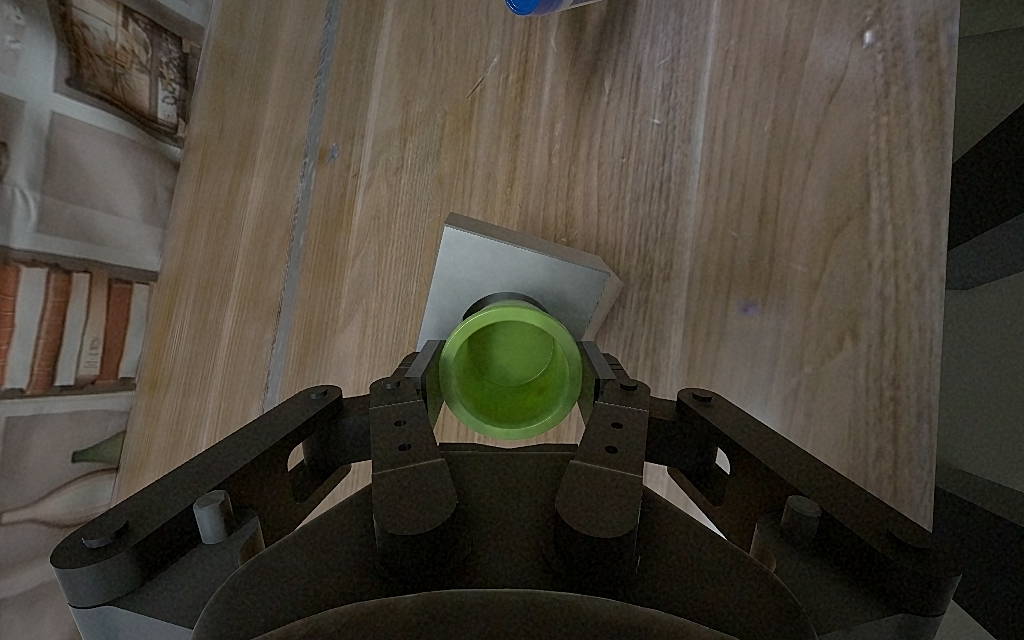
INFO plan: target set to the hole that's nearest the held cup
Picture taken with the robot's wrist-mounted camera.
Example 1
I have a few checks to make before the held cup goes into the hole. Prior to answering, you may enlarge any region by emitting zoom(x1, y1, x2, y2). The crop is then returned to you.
zoom(420, 260, 590, 430)
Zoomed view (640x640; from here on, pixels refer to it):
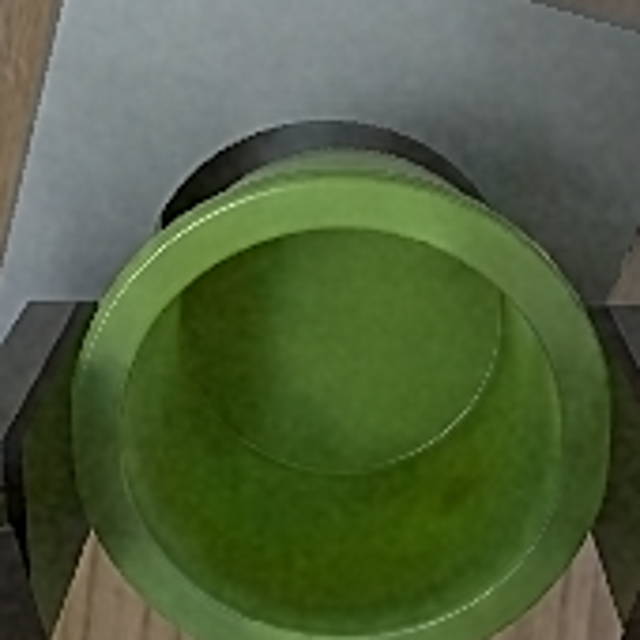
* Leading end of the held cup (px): [342, 315]
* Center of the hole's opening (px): [327, 289]
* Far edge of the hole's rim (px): [331, 441]
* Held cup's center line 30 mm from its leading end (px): [341, 420]
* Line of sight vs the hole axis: 28.6°
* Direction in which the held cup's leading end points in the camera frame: [0.00, -0.28, 0.96]
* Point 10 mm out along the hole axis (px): [327, 331]
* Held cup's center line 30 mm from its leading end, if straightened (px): [347, 465]
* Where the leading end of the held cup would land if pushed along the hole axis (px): [341, 289]
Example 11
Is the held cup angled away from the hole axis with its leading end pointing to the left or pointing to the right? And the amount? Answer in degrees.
Right, 1.0°
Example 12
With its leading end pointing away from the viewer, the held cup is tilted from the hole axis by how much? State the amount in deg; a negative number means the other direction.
9.7
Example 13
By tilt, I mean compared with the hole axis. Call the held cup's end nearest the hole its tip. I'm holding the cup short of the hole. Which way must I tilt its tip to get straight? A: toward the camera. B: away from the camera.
A
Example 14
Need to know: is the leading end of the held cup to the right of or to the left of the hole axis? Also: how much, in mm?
Right, 1.8 mm
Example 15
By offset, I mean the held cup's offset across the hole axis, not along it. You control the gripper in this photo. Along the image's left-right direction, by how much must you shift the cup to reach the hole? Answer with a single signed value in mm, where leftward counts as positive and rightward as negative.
+1.8 mm
